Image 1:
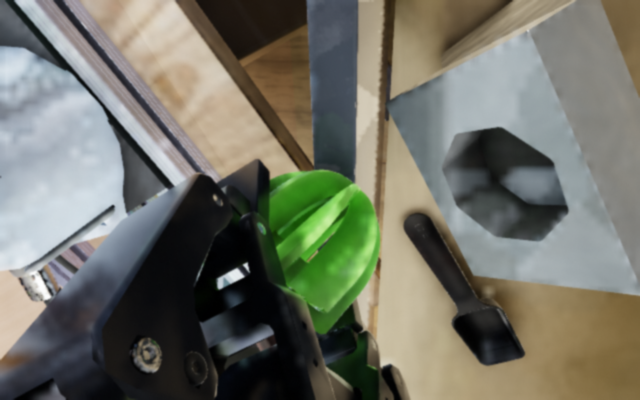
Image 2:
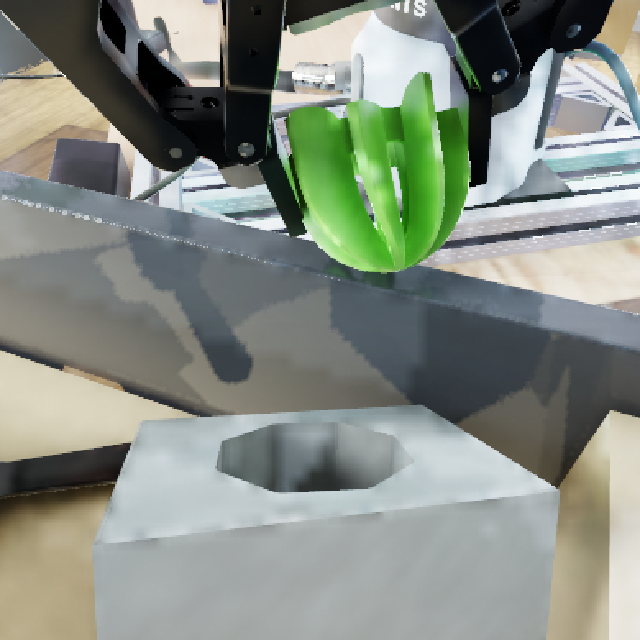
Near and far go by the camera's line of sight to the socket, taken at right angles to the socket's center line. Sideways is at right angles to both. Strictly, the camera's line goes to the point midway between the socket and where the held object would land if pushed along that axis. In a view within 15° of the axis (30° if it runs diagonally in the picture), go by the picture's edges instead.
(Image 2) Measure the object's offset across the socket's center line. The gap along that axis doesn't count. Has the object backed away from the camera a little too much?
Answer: Yes
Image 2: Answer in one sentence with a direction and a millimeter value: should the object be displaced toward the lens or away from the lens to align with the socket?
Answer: It should be displaced 24.6 mm toward the lens.
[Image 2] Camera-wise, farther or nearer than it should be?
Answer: Farther
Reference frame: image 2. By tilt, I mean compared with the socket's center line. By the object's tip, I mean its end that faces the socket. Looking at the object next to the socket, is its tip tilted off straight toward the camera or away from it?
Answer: Its tip is tilted off toward the camera.
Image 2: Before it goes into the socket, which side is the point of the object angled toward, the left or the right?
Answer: It's angled toward the right.
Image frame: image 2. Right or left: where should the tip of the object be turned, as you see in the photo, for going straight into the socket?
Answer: left
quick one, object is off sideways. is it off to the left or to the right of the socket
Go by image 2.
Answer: to the right
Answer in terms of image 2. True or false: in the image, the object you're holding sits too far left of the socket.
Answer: False
